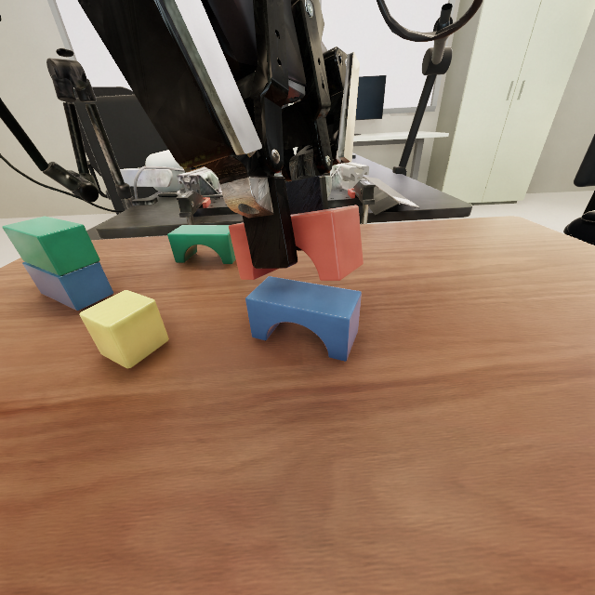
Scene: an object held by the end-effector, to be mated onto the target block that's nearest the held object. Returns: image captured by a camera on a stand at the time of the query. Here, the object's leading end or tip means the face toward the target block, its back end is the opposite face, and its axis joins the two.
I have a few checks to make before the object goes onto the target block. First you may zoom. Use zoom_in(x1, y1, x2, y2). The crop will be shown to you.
zoom_in(200, 150, 450, 400)
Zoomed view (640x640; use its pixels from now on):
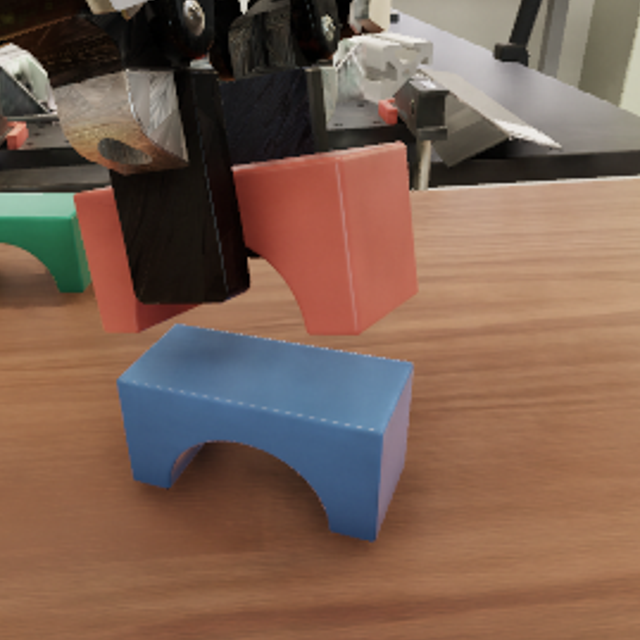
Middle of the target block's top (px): (264, 370)
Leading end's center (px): (255, 314)
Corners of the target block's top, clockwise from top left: (112, 379), (175, 321), (416, 360), (383, 435)
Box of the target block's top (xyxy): [112, 321, 416, 435]
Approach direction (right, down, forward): [0.05, 0.85, 0.53]
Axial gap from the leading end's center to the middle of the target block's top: 15.1 mm
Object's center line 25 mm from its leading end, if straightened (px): (250, 195)
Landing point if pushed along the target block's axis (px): (258, 377)

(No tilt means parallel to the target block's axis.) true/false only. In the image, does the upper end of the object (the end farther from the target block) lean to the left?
true

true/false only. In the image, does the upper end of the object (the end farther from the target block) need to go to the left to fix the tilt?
false

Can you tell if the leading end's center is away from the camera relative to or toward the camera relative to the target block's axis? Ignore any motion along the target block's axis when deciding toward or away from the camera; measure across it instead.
Toward

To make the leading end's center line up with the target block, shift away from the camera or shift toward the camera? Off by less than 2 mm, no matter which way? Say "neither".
Away

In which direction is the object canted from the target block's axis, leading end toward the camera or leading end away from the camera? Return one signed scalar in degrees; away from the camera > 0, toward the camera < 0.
-14

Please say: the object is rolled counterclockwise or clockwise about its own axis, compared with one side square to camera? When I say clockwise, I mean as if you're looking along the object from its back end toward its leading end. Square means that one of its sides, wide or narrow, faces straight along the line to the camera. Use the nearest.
Clockwise

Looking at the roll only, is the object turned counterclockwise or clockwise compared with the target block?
Clockwise
